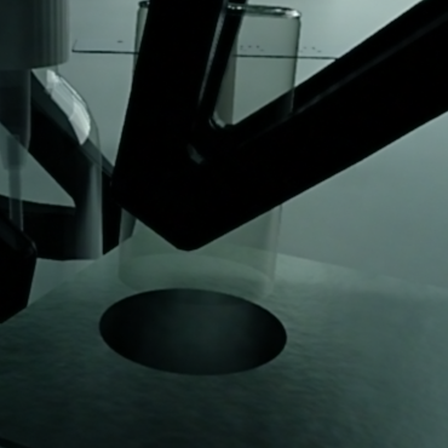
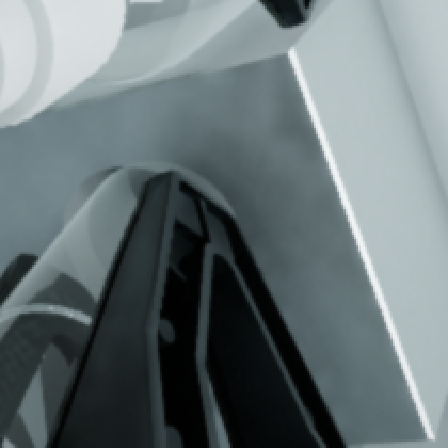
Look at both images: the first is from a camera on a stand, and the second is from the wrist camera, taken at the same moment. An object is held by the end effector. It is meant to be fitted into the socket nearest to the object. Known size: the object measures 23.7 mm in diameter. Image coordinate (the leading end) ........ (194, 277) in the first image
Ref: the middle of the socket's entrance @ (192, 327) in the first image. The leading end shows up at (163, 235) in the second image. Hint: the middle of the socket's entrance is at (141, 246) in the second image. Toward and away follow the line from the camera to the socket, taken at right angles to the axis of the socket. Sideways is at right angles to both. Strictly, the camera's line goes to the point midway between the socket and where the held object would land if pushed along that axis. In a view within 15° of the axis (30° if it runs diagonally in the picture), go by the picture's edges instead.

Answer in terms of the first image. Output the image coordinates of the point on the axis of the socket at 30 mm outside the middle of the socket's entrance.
(203, 126)

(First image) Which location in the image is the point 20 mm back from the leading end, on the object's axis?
(206, 148)

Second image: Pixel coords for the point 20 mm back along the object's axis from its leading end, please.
(117, 304)

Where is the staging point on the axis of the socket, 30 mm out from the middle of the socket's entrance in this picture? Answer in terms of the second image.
(49, 356)

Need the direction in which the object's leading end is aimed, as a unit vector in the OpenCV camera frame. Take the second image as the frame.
[0.30, -0.29, 0.91]

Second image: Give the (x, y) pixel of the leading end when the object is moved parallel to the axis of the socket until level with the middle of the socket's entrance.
(174, 221)

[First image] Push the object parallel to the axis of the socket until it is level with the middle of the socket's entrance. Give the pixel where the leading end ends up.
(193, 304)

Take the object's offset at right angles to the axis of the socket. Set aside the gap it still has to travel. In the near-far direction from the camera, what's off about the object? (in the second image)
It's too near the camera.

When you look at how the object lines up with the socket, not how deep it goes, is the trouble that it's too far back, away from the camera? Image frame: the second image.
No

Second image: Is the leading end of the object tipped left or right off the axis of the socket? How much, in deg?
Left, 3 degrees

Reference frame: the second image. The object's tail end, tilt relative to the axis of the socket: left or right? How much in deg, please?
Right, 3 degrees

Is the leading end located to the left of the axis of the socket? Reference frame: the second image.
No

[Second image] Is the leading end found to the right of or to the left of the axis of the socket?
Right

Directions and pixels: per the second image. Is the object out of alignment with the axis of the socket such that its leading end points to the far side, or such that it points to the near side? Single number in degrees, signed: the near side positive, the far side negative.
-5

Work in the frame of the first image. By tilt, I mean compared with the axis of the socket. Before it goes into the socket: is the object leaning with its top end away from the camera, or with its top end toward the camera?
away

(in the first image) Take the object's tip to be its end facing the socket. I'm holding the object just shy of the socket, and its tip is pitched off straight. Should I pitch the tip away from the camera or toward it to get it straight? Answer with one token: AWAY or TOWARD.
AWAY
